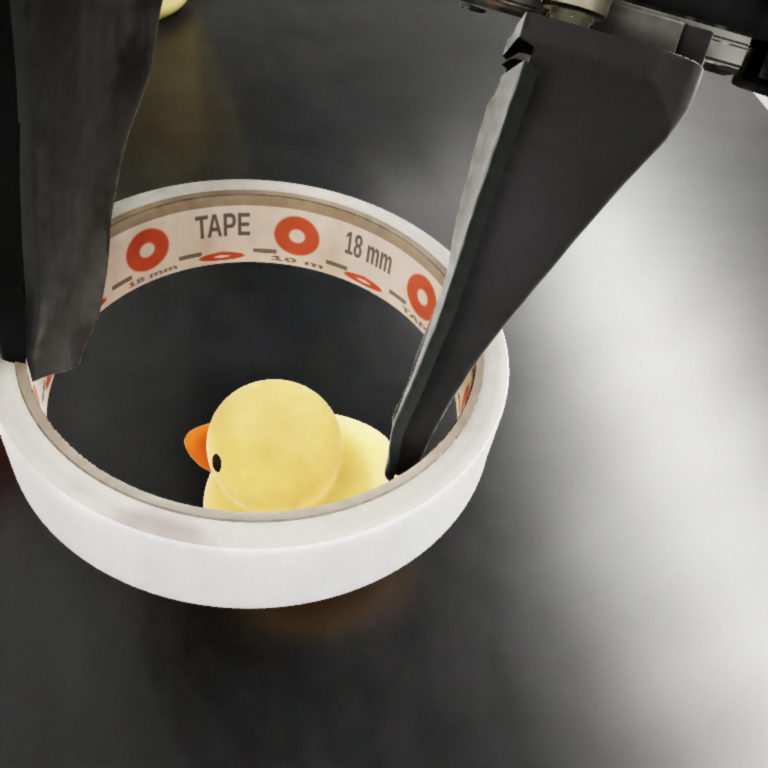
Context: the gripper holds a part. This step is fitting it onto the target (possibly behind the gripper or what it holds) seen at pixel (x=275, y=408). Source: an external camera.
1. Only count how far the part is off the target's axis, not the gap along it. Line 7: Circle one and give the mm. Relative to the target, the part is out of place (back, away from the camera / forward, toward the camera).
Forward, toward the camera, 1.2 mm
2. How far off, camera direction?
1.2 mm too close to the camera.
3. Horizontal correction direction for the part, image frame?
right
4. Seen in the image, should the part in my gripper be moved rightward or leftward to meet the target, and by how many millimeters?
Rightward, 3.3 mm
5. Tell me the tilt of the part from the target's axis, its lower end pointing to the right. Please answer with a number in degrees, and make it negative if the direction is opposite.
-1.3
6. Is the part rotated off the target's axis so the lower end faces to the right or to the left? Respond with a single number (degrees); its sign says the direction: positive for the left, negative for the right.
1.3
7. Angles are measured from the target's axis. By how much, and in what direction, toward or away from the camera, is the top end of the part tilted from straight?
3.6° away from the camera
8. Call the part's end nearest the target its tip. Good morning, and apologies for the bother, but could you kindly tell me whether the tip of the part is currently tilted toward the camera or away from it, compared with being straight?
Toward
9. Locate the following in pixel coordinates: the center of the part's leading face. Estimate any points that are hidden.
(258, 393)
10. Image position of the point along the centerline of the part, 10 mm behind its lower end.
(258, 357)
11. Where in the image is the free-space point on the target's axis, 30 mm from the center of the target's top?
(275, 301)
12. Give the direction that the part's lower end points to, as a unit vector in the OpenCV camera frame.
[-0.12, 0.67, 0.73]
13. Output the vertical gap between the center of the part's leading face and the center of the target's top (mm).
6.2
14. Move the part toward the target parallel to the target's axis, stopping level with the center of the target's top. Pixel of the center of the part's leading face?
(258, 413)
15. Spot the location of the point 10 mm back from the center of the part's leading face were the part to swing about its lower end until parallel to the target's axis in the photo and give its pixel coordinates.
(257, 359)
